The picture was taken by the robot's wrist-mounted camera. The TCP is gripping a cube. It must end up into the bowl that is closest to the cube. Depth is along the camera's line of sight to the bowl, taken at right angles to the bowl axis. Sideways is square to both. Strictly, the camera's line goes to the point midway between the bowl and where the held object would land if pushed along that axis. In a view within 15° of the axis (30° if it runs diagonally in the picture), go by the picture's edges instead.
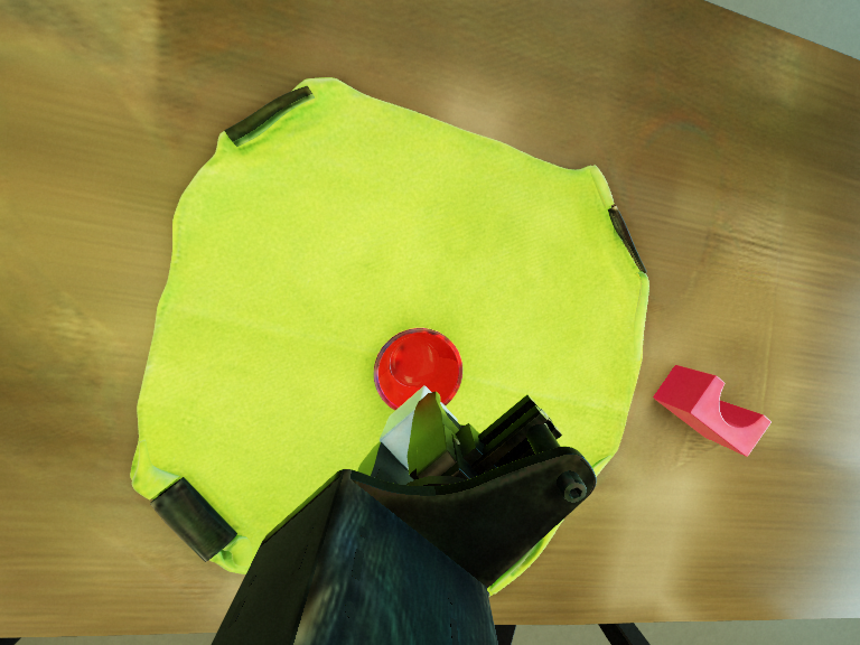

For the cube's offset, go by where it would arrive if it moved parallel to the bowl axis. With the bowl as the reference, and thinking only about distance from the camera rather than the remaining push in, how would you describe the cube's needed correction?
Closer to the camera
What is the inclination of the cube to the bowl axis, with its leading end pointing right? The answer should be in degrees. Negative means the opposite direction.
12.8
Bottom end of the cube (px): (422, 417)
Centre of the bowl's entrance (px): (419, 372)
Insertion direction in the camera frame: [-0.16, -0.11, 0.98]
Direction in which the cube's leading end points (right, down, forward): [0.06, -0.15, 0.99]
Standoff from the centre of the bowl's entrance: 15.9 mm
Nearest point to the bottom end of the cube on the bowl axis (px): (423, 381)
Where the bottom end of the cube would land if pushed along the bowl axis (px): (418, 405)
